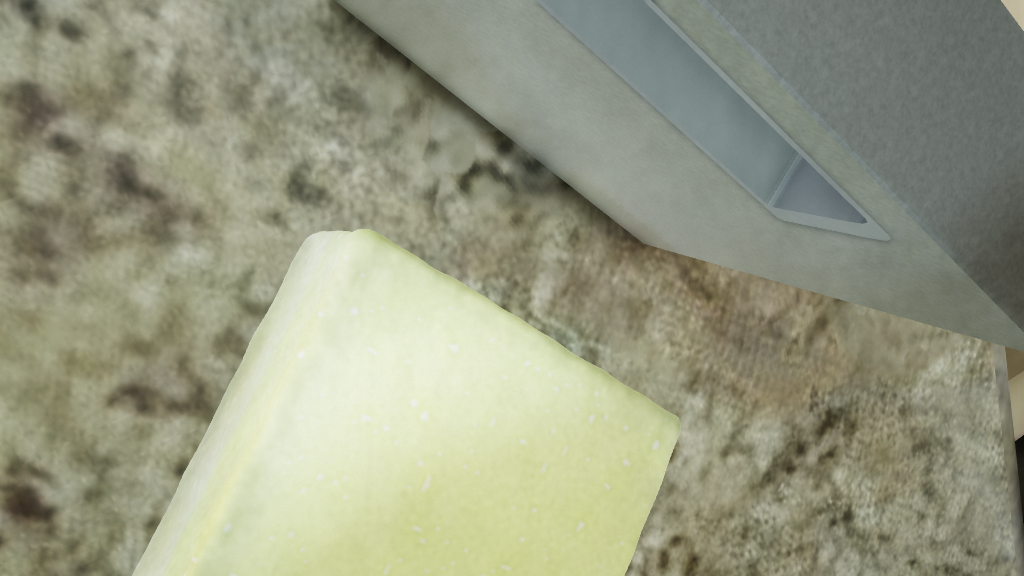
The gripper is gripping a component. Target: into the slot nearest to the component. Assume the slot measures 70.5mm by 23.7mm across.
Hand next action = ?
Swing the component's rear end 8° left and 8° farther from the camera, pivoting on its leading end. Move the component 3.9 mm right and 19.5 mm closer to the camera. Then guide it straight in.

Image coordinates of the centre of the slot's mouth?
(683, 89)

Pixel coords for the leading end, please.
(508, 324)

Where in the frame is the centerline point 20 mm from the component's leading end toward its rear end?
(458, 438)

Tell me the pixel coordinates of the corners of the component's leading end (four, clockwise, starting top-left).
(308, 225), (366, 221), (691, 415), (611, 399)

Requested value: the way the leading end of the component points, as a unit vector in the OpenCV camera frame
[0.40, -0.89, 0.22]

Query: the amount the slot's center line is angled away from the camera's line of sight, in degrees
71

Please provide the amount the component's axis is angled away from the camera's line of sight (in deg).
79

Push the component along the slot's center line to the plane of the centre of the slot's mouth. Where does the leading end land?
(641, 110)
